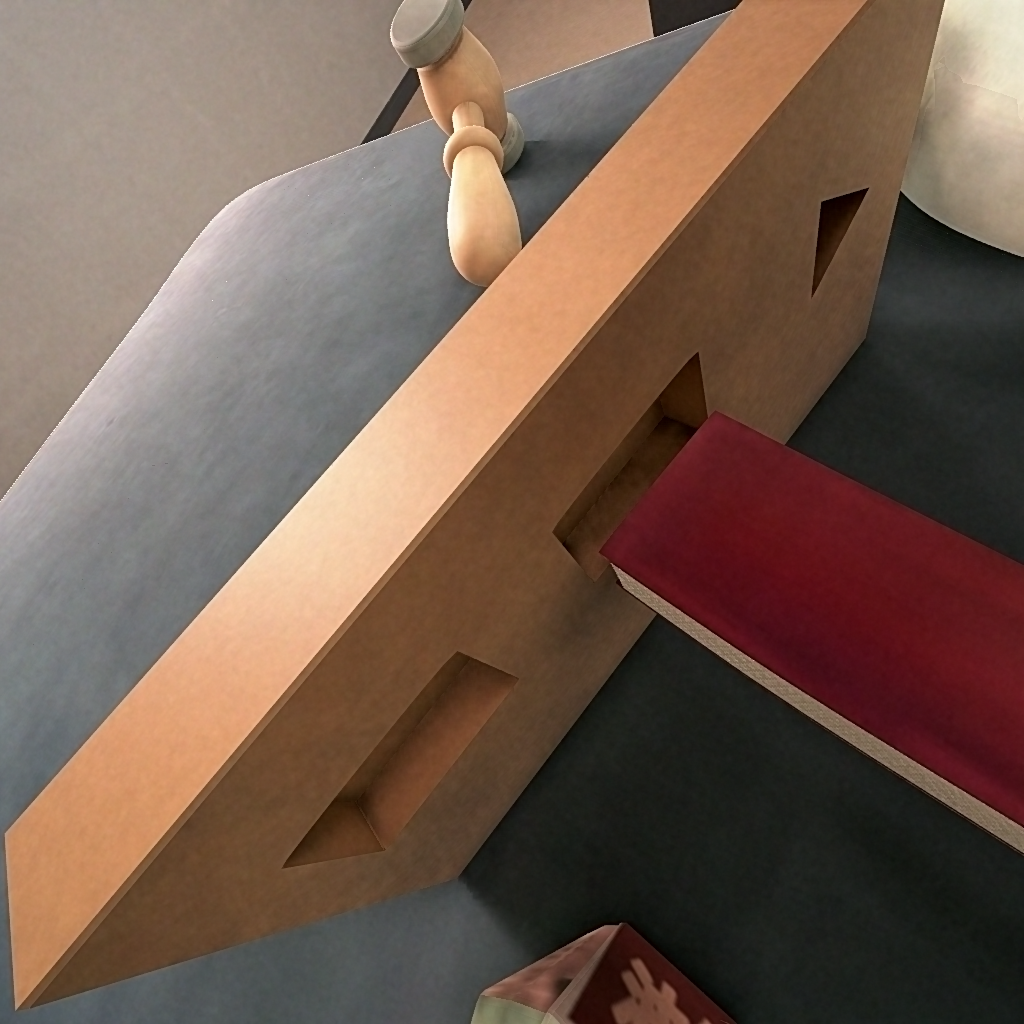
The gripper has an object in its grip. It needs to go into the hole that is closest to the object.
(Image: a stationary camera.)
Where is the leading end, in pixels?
[661, 502]
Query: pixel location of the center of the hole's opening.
[641, 475]
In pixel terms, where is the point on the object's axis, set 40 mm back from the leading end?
[901, 638]
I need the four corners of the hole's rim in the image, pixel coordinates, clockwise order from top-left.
[697, 346], [710, 434], [594, 583], [550, 530]
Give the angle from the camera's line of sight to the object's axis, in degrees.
71°
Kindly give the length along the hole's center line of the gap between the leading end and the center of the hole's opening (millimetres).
2.2 mm
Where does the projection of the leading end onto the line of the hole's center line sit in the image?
[652, 481]
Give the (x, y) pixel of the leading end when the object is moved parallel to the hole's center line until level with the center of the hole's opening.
[652, 496]
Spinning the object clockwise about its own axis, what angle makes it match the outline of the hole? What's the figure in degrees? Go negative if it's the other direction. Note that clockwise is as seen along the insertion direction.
-1
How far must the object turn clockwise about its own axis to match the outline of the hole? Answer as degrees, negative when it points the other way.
-1
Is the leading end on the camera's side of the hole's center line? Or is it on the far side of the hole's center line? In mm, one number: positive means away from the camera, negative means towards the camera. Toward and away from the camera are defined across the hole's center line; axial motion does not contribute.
8.3
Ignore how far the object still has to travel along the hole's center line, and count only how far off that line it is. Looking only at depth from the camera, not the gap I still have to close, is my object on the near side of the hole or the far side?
It's on the far side.
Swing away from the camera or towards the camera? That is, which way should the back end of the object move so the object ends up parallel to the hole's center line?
Towards
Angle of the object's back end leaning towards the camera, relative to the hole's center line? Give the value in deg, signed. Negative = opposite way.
-4
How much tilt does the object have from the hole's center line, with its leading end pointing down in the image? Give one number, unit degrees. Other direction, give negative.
-2
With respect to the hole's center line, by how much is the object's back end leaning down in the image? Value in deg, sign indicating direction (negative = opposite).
2
